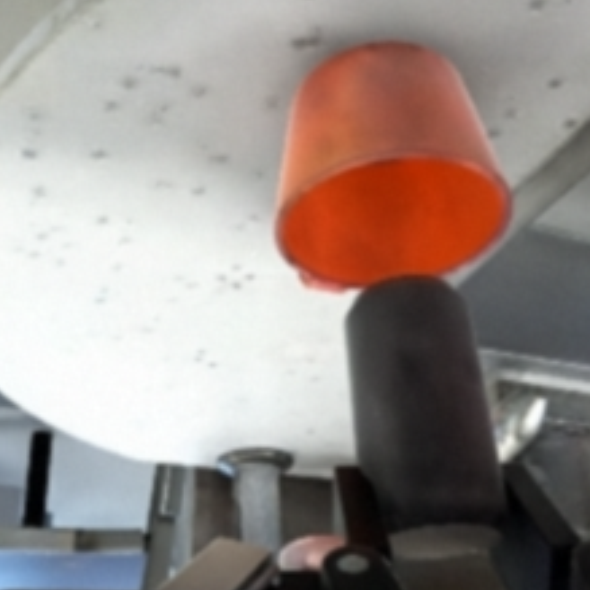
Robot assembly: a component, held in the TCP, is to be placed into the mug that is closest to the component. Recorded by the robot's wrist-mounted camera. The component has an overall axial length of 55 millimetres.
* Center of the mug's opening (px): (391, 230)
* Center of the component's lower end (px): (403, 304)
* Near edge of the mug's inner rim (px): (383, 160)
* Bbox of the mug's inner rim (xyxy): [283, 158, 503, 287]
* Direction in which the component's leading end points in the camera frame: [-0.03, -0.87, 0.50]
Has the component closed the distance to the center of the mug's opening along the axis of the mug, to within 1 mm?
No
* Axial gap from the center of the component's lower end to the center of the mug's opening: 23 mm
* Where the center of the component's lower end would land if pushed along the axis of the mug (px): (393, 222)
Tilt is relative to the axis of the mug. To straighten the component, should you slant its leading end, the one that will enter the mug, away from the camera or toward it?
toward
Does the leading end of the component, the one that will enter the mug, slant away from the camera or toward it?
away
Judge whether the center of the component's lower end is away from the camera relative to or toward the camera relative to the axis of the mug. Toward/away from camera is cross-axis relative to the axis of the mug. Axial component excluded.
Toward
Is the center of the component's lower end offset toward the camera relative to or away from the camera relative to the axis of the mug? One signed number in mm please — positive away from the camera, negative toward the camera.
-3
